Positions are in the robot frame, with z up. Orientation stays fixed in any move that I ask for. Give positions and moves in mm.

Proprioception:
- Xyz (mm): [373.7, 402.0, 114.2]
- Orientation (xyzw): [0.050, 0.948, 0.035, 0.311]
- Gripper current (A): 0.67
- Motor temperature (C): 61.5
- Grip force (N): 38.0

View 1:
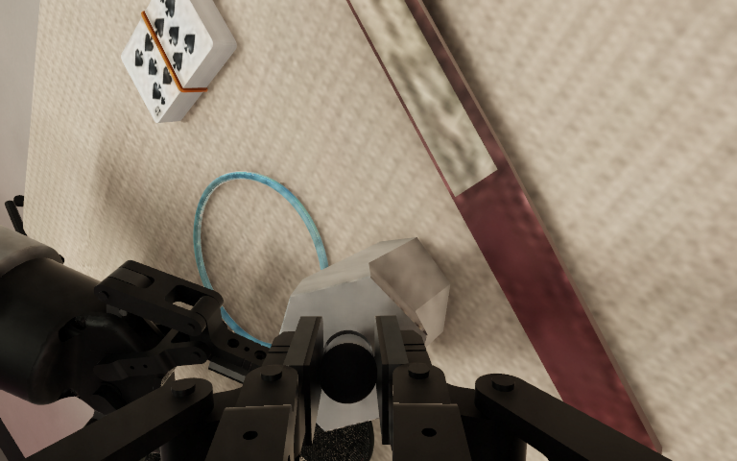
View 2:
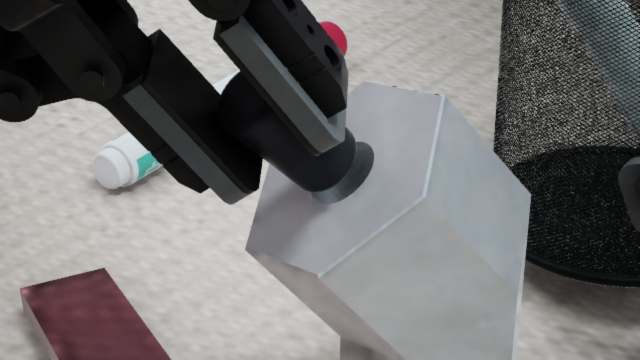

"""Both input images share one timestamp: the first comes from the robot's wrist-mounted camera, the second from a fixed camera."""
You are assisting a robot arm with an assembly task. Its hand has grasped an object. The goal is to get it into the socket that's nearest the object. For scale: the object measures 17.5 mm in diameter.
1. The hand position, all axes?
[373.7, 402.0, 114.2]
